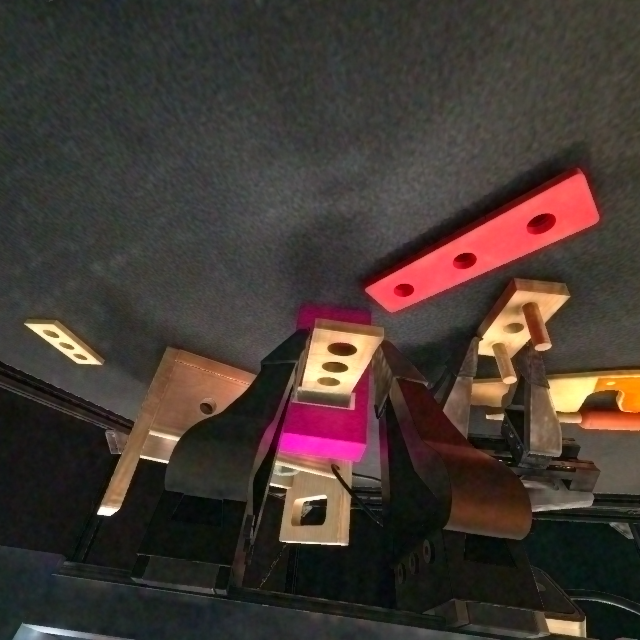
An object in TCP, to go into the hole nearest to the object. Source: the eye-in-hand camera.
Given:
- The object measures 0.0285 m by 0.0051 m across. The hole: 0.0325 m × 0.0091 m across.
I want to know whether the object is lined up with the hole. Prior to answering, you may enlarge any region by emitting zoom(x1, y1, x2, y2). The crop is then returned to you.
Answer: zoom(250, 260, 440, 450)
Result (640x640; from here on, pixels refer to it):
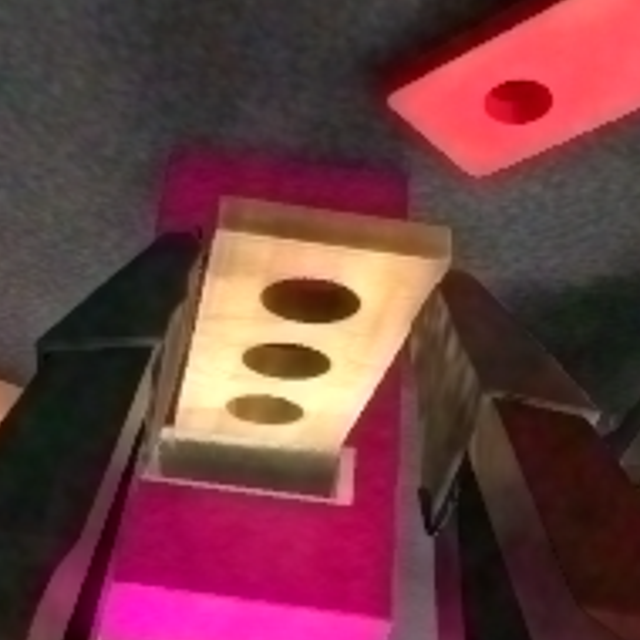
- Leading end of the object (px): x=256, y=426
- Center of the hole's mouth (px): x=244, y=462
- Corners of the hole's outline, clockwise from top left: x=155, y=426, x=340, y=449, x=337, y=499, x=146, y=475
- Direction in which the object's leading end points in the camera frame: [-0.12, 0.52, 0.85]
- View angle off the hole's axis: 23.2°
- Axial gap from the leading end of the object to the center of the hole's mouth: 2 mm
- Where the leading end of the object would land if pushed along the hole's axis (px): x=256, y=431
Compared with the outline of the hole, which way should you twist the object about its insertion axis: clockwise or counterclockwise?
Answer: Twist it clockwise.
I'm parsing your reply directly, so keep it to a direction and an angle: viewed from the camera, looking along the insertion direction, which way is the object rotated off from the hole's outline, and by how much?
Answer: counterclockwise 2.2°
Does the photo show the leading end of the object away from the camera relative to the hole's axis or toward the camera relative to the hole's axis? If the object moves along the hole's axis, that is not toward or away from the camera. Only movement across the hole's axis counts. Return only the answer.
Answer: Away
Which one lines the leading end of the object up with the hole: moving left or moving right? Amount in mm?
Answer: Left, 2 mm
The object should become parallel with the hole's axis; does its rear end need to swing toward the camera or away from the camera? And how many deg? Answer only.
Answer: Away, 4.6°
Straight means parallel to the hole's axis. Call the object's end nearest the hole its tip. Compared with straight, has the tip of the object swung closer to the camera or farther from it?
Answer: farther
